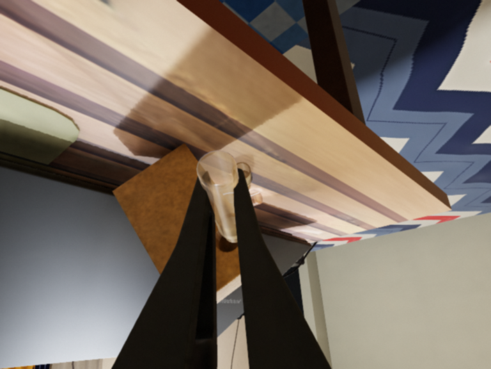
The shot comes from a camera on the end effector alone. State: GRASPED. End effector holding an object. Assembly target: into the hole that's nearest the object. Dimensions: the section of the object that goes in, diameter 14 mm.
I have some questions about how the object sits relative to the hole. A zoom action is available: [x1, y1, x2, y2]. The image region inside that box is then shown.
[190, 210, 290, 310]
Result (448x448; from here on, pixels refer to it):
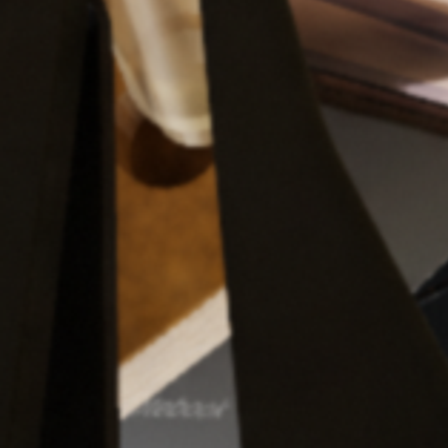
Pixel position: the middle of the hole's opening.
(166, 128)
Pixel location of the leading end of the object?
(198, 103)
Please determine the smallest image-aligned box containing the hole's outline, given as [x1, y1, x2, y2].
[108, 70, 224, 188]
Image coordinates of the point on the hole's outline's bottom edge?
(165, 188)
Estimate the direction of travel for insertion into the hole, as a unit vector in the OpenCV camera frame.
[0.12, 0.39, 0.91]
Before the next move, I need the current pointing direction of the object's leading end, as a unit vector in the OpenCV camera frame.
[0.05, 0.47, 0.88]
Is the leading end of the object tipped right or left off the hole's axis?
left
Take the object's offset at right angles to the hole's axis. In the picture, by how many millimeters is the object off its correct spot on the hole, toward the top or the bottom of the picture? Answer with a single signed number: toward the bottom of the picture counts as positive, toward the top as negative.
-1 mm
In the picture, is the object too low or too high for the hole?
It's too high in the picture.
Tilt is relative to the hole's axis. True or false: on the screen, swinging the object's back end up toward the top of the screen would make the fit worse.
True
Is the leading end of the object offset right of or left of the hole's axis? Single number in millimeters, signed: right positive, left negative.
+5
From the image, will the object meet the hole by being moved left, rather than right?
Yes
